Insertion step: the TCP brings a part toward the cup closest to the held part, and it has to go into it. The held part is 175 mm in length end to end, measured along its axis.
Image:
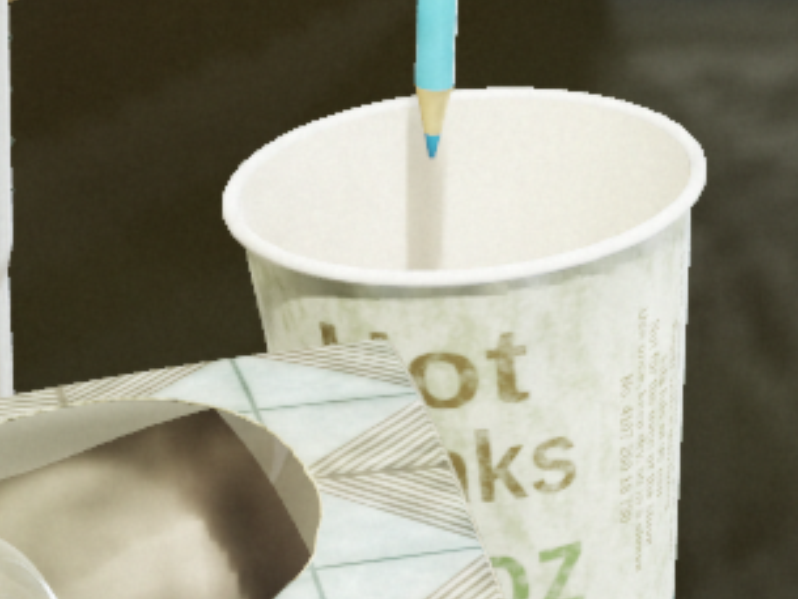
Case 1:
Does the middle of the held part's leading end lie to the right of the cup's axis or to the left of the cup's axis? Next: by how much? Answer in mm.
Left, 5.6 mm
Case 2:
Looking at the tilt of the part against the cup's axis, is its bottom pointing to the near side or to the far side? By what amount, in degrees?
Near side, 1°
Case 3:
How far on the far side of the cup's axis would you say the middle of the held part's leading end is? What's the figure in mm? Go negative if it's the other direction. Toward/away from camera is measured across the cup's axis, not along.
-1.0
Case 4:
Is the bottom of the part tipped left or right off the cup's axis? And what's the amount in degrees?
Left, 7°
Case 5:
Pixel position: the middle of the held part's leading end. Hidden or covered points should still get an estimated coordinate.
x=431, y=158
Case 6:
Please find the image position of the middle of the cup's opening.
x=463, y=177
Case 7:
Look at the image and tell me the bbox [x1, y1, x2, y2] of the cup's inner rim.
[236, 91, 692, 269]
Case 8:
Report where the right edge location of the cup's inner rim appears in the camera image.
x=691, y=156
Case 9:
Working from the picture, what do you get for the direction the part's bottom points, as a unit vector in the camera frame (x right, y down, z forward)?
[-0.04, 0.94, 0.35]
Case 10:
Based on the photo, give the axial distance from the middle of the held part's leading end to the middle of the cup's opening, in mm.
4.7 mm
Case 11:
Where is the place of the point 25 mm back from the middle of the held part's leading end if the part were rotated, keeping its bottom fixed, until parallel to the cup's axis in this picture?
x=420, y=32
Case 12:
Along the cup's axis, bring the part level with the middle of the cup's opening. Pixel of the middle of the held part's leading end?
x=433, y=182
